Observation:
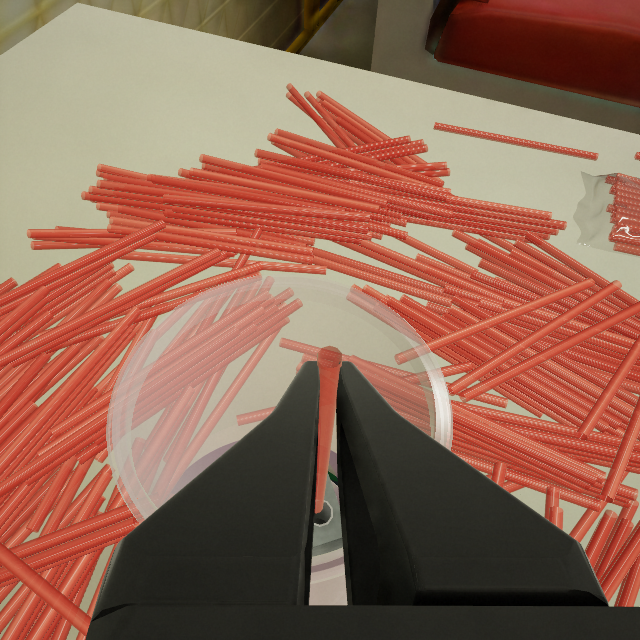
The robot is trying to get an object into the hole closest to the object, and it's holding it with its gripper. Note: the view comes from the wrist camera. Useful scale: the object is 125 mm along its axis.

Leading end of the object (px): (316, 506)
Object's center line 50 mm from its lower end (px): (319, 466)
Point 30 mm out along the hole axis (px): (322, 485)
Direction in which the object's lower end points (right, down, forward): [-0.03, 0.53, 0.85]
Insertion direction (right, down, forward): [-0.04, 0.61, 0.79]
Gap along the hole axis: 7.9 mm
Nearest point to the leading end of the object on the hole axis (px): (320, 505)
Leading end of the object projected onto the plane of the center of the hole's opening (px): (315, 512)
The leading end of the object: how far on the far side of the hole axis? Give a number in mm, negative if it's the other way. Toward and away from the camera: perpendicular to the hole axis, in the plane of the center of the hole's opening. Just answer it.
-0.3
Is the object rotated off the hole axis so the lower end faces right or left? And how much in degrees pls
0 deg
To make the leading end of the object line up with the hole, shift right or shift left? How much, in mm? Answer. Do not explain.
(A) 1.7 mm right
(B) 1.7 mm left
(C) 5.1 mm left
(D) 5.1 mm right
A
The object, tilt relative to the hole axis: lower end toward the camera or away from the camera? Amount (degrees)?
Away, 5 deg
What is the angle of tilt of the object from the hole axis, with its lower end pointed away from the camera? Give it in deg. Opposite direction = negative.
+5
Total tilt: 5 deg
